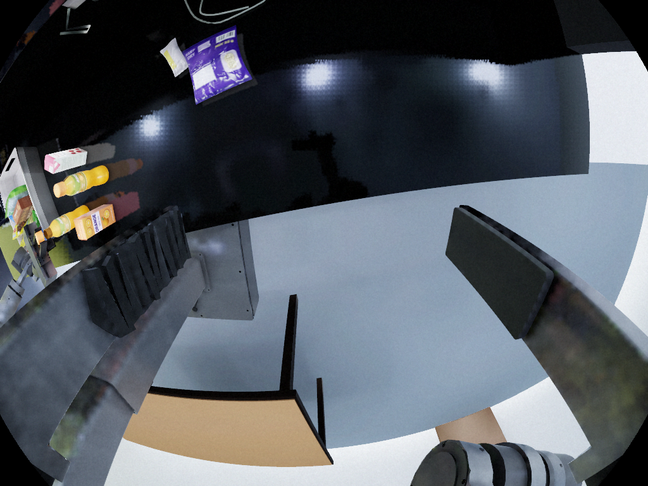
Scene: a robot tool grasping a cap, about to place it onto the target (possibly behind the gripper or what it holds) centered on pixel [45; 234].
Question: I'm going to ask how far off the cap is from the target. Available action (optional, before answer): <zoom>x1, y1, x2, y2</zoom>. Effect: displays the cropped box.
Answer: <zoom>0, 190, 100, 290</zoom>
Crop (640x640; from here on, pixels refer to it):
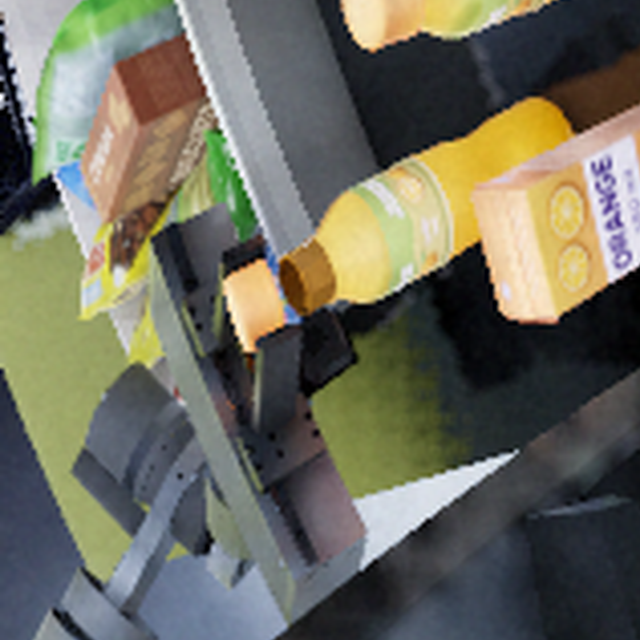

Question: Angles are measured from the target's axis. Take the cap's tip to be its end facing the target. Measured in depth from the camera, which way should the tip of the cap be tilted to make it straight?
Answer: Away from the camera

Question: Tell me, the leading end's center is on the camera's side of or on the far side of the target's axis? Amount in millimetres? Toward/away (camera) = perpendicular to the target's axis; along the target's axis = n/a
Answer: Can't tell exactly from this view: somewhere between 1 mm to the far side and 18 mm to the far side. A closer look or another angle would help.
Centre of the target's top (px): x=292, y=285
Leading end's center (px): x=273, y=297
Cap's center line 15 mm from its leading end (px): x=243, y=312
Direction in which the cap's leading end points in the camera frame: [0.26, -0.38, 0.89]
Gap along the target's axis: 7 mm
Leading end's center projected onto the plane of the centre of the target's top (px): x=286, y=290
